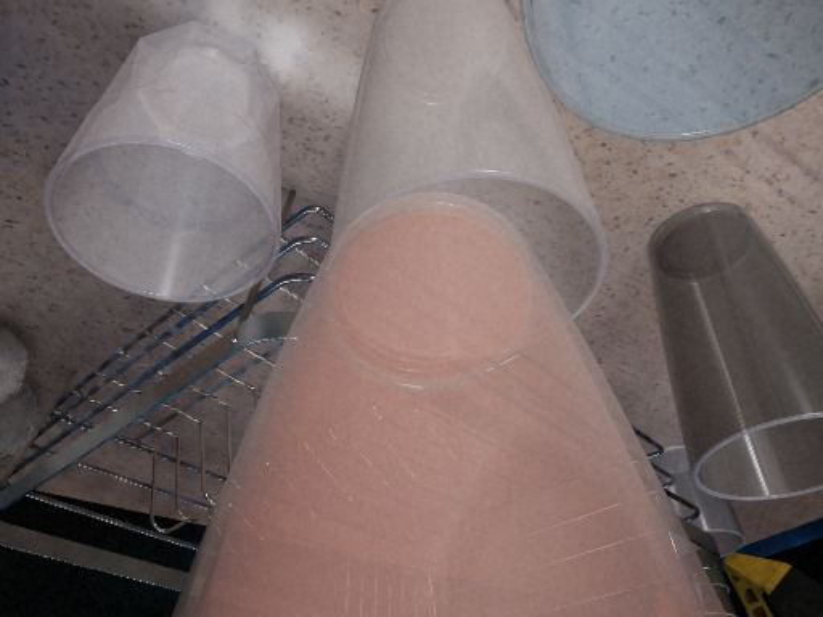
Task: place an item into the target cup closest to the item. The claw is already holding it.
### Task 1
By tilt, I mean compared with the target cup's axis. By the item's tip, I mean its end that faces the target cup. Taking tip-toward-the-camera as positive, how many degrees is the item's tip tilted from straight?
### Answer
-17.4 degrees

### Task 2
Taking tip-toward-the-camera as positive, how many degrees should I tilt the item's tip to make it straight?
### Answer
17.4 degrees

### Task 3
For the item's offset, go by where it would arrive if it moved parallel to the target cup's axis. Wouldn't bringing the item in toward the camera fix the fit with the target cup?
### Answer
No

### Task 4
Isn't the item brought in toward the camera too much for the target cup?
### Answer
Yes

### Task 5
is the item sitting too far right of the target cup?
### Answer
no

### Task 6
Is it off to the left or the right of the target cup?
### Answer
left

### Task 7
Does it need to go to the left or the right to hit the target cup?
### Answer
right
